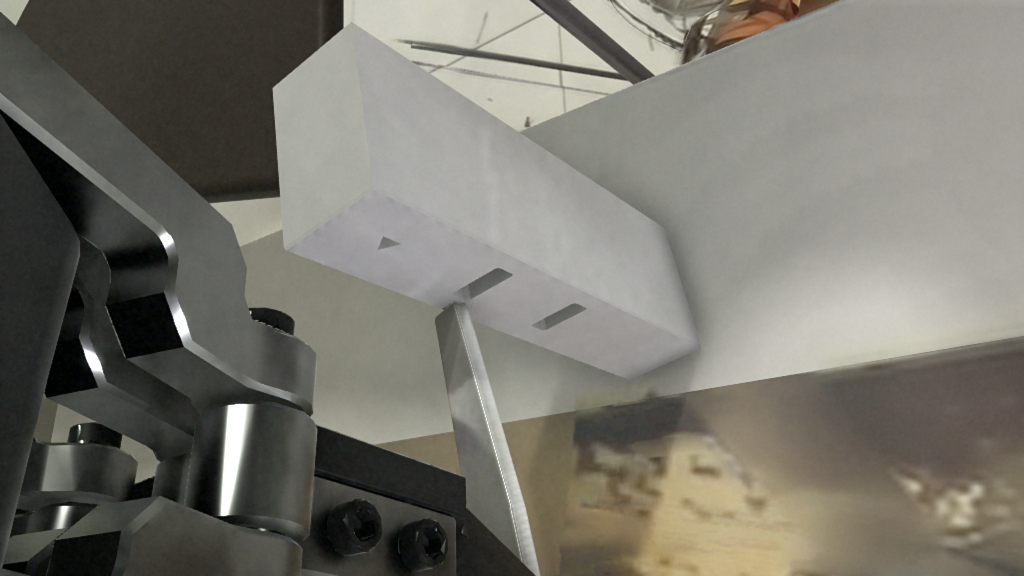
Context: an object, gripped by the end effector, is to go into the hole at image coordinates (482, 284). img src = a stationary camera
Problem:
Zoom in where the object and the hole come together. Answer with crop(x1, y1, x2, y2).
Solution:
crop(310, 240, 590, 520)
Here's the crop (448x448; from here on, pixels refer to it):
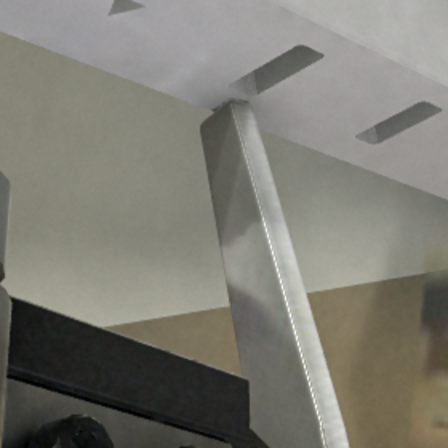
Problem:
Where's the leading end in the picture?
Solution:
[224, 112]
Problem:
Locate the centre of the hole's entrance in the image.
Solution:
[276, 71]
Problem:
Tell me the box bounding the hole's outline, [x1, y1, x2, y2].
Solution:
[226, 43, 326, 97]
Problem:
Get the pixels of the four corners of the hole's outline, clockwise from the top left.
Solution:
[226, 86], [300, 43], [326, 55], [253, 97]
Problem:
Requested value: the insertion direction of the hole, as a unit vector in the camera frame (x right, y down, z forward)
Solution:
[-0.18, -0.86, 0.47]
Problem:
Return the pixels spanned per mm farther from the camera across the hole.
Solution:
4.4
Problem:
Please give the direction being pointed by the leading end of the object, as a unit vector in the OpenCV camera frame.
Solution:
[-0.22, -0.83, 0.51]
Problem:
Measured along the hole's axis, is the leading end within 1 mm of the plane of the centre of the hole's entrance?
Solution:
Yes
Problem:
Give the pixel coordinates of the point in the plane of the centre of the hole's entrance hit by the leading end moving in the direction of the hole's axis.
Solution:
[224, 112]
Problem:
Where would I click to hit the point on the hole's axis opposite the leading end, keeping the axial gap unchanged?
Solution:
[276, 71]
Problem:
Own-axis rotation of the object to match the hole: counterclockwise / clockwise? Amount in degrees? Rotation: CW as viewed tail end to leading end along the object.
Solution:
Clockwise, 11°
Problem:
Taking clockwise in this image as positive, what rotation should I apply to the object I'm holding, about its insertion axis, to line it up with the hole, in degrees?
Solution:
+11°
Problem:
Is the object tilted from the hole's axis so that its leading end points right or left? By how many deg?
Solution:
Left, 2°
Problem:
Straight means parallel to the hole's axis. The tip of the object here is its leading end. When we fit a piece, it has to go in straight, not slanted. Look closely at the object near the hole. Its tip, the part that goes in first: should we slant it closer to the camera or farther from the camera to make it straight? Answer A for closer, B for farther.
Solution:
A
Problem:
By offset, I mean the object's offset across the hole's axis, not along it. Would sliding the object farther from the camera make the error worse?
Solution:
Yes
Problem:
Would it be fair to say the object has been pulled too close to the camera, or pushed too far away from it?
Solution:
pushed
